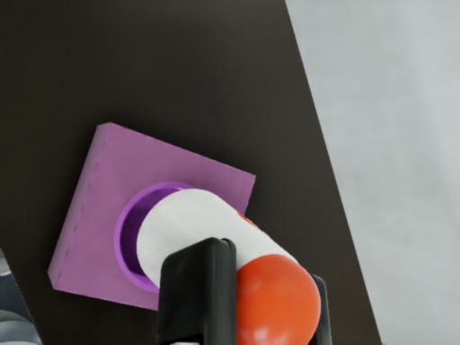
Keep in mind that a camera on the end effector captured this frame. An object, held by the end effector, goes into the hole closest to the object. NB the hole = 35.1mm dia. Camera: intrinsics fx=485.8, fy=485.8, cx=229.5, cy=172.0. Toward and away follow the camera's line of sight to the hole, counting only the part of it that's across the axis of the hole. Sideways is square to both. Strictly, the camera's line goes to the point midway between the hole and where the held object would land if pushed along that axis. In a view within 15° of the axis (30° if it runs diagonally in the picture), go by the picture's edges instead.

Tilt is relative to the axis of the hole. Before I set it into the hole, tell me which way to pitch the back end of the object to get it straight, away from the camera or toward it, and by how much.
Toward the camera by 12.8°

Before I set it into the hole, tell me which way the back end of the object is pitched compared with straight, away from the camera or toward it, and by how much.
Away from the camera by 12.8°

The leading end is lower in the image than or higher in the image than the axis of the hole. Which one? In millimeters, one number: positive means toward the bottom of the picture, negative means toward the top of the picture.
-2.5

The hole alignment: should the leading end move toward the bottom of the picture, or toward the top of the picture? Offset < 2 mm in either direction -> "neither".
Down
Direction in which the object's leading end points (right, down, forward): [-0.51, -0.28, 0.81]
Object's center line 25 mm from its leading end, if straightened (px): [213, 250]
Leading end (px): [183, 236]
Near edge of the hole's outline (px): [126, 215]

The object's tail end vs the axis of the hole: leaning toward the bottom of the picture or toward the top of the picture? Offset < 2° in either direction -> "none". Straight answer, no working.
Down
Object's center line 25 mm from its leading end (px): [221, 269]
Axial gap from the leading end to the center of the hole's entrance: 9.0 mm
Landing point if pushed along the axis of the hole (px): [175, 231]

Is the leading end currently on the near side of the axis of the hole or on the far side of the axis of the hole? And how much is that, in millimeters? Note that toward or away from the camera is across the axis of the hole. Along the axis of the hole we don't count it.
0.5 mm to the far side

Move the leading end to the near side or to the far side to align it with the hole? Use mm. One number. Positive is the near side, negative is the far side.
0.5
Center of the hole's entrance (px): [170, 237]
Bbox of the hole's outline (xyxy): [119, 187, 216, 287]
